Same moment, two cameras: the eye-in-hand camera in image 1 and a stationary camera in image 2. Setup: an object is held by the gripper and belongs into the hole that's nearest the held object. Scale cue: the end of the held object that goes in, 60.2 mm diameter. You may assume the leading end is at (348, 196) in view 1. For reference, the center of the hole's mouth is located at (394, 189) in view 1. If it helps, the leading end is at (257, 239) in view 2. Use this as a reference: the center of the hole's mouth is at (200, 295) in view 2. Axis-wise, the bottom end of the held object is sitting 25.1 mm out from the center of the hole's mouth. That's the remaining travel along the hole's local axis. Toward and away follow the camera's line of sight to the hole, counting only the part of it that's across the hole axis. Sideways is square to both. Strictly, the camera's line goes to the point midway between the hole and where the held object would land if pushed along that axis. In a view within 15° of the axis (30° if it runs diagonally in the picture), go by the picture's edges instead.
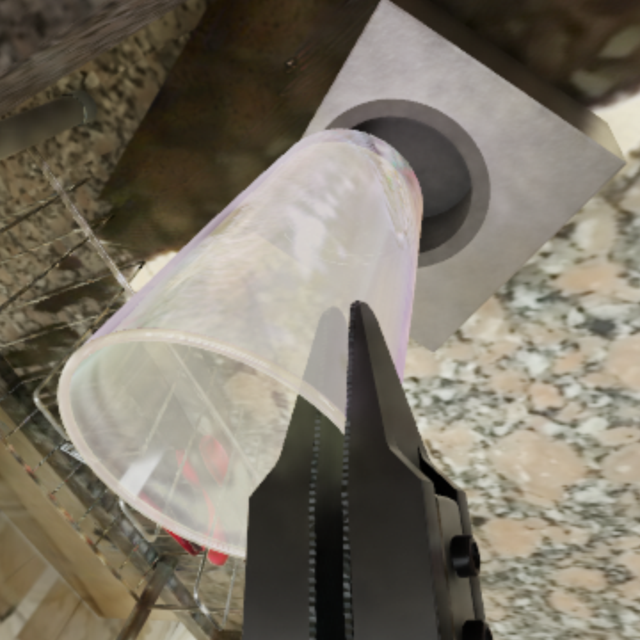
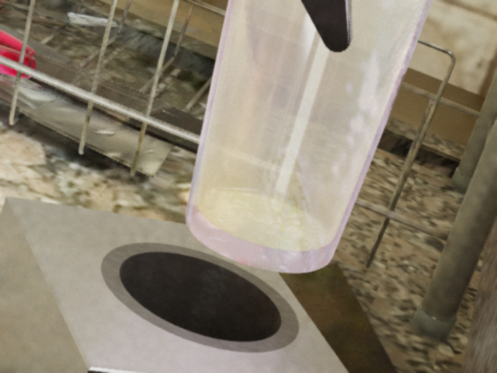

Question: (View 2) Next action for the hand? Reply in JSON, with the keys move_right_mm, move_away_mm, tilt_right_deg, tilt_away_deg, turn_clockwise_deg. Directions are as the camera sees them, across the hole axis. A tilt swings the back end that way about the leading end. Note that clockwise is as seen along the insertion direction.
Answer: {"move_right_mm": -12.2, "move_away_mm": -7.4, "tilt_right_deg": 4, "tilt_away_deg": 0, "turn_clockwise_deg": 0}
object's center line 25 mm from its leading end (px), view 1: (330, 233)
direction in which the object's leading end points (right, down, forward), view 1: [0.25, -0.50, 0.83]
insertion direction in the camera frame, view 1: [0.28, -0.44, 0.85]
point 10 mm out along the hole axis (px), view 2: (209, 271)
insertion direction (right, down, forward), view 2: [-0.33, 0.88, 0.35]
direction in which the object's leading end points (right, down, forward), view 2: [-0.26, 0.90, 0.34]
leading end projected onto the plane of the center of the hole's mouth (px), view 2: (235, 299)
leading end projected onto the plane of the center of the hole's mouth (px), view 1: (365, 171)
